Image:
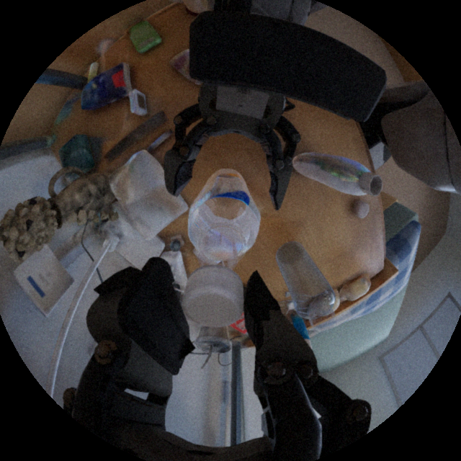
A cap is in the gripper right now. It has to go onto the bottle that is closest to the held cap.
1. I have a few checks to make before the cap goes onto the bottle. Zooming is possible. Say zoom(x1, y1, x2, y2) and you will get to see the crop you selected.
zoom(160, 230, 270, 340)
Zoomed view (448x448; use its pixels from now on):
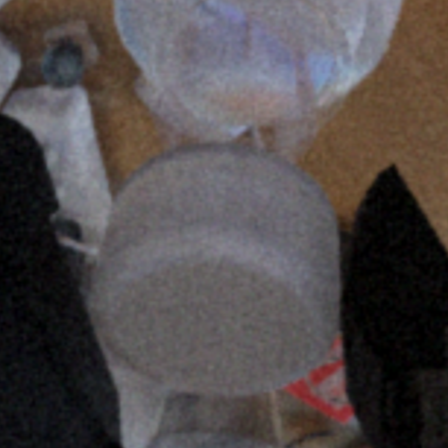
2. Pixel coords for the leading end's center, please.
(223, 232)
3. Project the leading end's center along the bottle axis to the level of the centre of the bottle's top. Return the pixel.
(230, 158)
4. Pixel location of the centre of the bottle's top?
(233, 125)
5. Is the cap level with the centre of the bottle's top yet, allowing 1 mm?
No
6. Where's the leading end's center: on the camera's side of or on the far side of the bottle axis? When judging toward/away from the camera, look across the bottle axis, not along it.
Far side
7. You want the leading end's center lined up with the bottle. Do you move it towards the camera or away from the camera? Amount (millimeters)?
Towards, 6 mm
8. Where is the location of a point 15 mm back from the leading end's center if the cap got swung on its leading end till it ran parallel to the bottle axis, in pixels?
(215, 322)
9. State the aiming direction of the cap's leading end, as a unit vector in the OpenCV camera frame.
[0.00, -0.38, 0.92]
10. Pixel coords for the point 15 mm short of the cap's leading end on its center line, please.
(214, 316)
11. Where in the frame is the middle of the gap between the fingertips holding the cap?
(224, 232)
